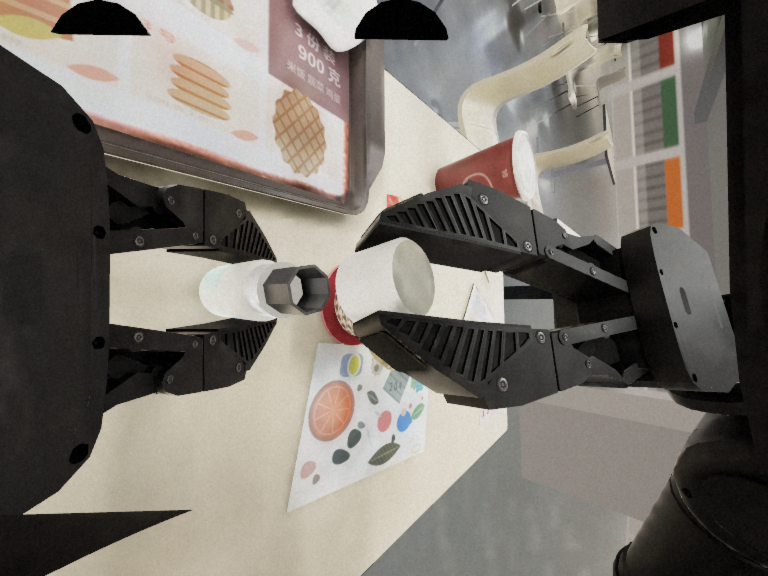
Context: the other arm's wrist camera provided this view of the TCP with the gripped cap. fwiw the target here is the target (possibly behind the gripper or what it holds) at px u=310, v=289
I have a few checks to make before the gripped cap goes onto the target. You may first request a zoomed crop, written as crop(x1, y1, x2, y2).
crop(250, 180, 440, 370)
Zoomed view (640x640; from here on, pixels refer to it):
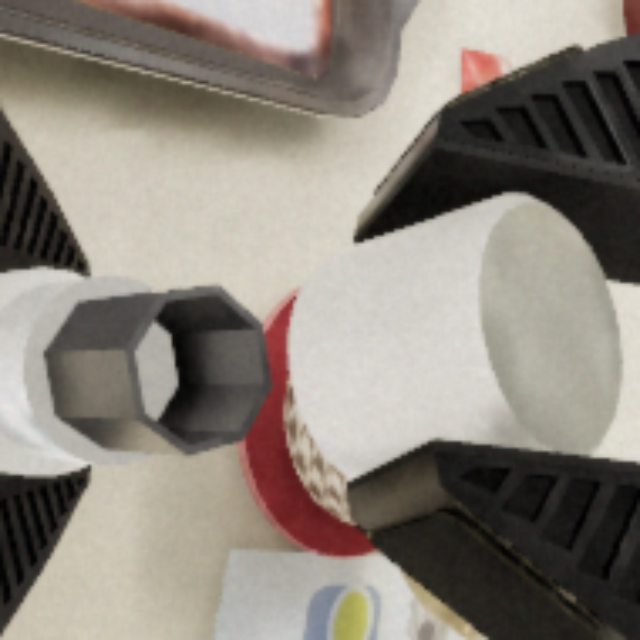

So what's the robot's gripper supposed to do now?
Swing the gripped cap's rear end 9° down in the image and 3° toward the camera, pivoting on its leading end. Shift the gripped cap 2.5 mm toward the camera. Then guide it straight on.

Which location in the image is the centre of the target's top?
(203, 368)

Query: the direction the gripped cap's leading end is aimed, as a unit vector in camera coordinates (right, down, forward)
[-0.77, 0.17, 0.61]

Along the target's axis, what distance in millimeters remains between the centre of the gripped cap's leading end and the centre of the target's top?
33.7 mm

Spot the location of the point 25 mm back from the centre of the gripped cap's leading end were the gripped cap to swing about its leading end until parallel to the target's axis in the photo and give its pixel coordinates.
(547, 365)

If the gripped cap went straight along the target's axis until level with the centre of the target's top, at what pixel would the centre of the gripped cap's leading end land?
(218, 371)
